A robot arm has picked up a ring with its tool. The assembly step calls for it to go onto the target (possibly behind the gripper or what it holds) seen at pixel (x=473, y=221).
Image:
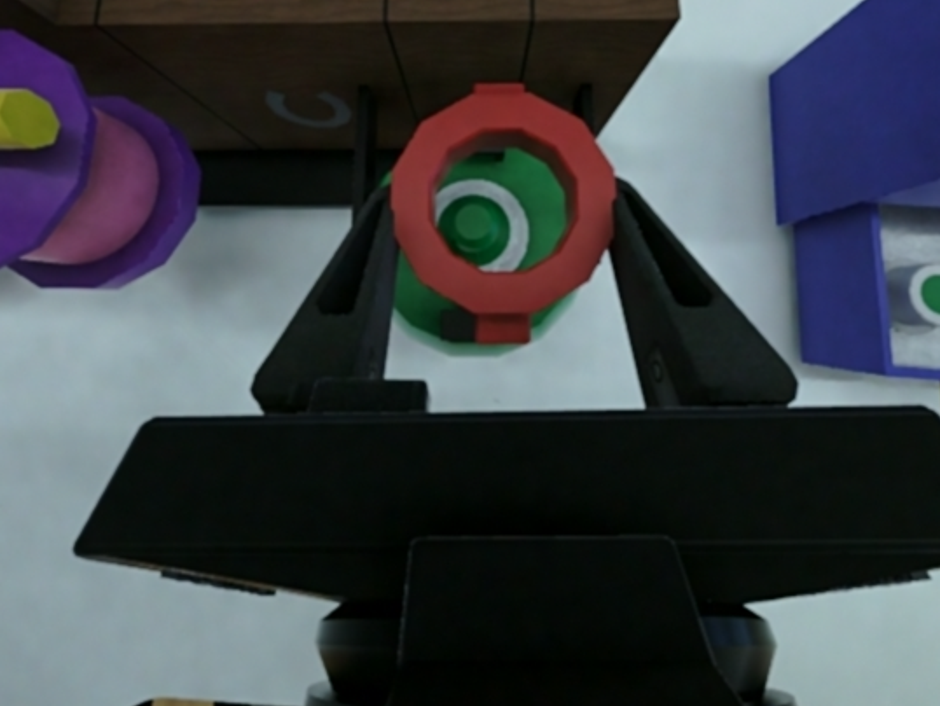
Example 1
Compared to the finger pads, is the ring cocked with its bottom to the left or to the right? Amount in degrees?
Left, 1°
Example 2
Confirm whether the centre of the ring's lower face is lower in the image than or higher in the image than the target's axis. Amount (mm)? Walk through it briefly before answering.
Bottom at (500, 210), target at (473, 221)
Gap along the axis ≈ 32.3 mm
Pushed straight on, it lands at (495, 230)
Its miss has a component of 9.0 px toward the bottom of the picture
Scale that way ≈ 2.52 px/mm
Offset = 9.0 / 2.52 = 3.6 mm
=> Lower, 3.6 mm
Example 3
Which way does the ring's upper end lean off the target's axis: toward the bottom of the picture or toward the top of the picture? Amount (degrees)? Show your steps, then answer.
Bottom at (500, 210)
10 mm back along its center line: (502, 202)
If it were straight, that would be at (502, 201)
The difference has a component of 0.7 px toward the bottom of the picture
At about 3.41 px/mm, that's 0.7 / 3.41 = 0.2 mm
Its upper end leans asin(0.2 / 10) = 1° that way, so its bottom points toward the top of the picture
=> Down, 1°
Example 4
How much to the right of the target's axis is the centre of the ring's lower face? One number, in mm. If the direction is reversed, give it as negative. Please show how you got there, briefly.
Bottom at (500, 210), target at (473, 221)
Gap along the axis ≈ 32.3 mm
Pushed straight on, it lands at (495, 230)
Its miss has a component of 21.9 px to the right
Scale that way ≈ 2.58 px/mm
Offset = 21.9 / 2.58 = 8.5 mm
=> 8.5
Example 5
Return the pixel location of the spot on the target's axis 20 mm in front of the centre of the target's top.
(473, 209)
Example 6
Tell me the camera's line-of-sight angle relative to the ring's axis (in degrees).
13°
